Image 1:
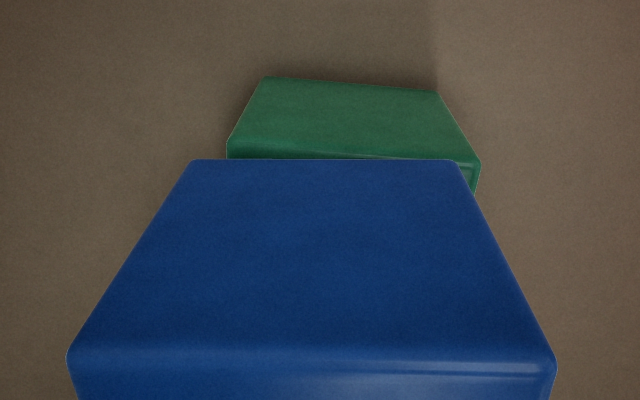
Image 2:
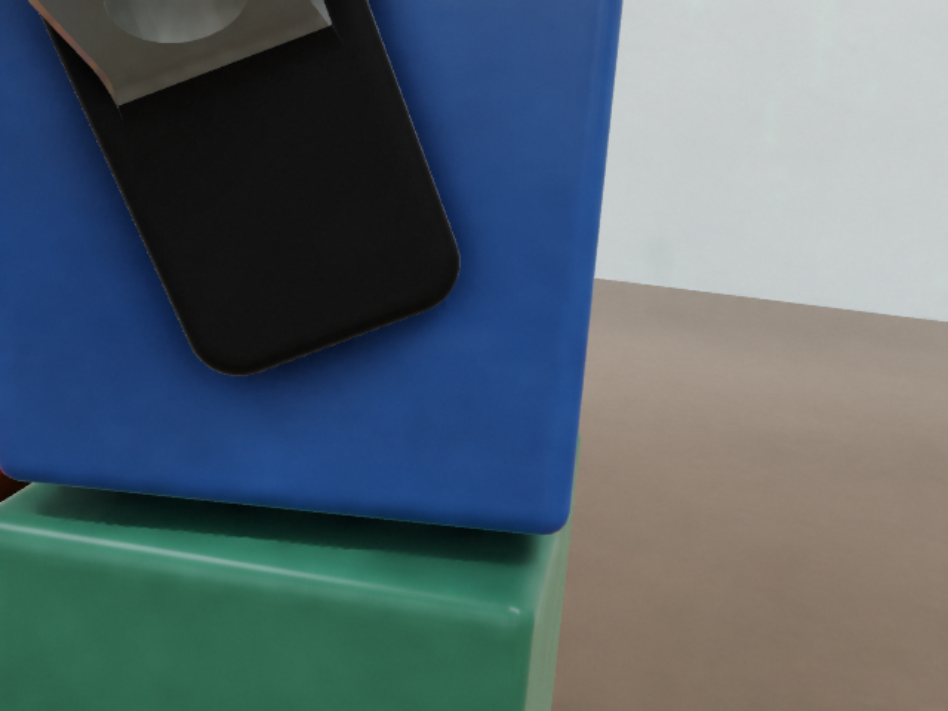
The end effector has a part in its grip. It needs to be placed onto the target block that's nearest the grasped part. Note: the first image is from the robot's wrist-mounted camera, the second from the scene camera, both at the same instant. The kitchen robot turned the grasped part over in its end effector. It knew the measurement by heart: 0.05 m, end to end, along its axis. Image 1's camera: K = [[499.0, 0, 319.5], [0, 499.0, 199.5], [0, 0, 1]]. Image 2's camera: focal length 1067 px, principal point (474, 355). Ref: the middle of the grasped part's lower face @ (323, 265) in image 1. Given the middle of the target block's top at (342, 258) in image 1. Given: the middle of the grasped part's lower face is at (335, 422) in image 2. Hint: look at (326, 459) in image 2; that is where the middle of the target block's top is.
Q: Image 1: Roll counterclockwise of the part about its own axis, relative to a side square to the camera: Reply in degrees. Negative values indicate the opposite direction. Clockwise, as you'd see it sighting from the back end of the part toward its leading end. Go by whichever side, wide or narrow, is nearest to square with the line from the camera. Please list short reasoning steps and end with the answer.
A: Across its leading end, its midline runs from (204, 264) to (443, 267)
Square to the camera, that would run from (204, 260) to (442, 271)
So it's rolled about 3° counterclockwise
Final answer: 3
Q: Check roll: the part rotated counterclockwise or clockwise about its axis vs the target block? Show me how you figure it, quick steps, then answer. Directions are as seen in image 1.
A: Across its leading end, its midline runs from (204, 264) to (443, 267)
Matched to the target block, that would run from (203, 256) to (441, 275)
So it's rolled about 5° counterclockwise
Final answer: Counterclockwise
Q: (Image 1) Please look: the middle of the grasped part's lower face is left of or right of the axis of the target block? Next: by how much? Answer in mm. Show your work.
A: Leading end at (323, 265), target block at (342, 258)
Gap along the axis ≈ 2.8 mm
Pushed straight on, it lands at (323, 258)
Its miss has a component of 18.8 px left
Scale that way ≈ 4.71 px/mm
Offset = 18.8 / 4.71 = 4.0 mm
Final answer: Left, 4.0 mm
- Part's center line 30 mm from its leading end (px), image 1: (317, 380)
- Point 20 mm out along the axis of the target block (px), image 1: (342, 323)
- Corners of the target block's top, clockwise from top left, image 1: (224, 139), (485, 161), (436, 353), (227, 336)
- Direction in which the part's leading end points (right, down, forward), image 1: [0.03, -0.47, 0.88]
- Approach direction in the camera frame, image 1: [0.04, -0.47, 0.88]
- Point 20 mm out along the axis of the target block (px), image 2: (334, 270)
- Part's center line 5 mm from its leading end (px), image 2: (337, 377)
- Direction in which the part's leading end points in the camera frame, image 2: [-0.07, 0.96, 0.26]
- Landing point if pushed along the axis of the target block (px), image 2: (334, 447)
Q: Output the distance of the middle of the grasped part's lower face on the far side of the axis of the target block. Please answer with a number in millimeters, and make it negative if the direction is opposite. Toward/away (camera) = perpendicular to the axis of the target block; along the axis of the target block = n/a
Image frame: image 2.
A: 3.9
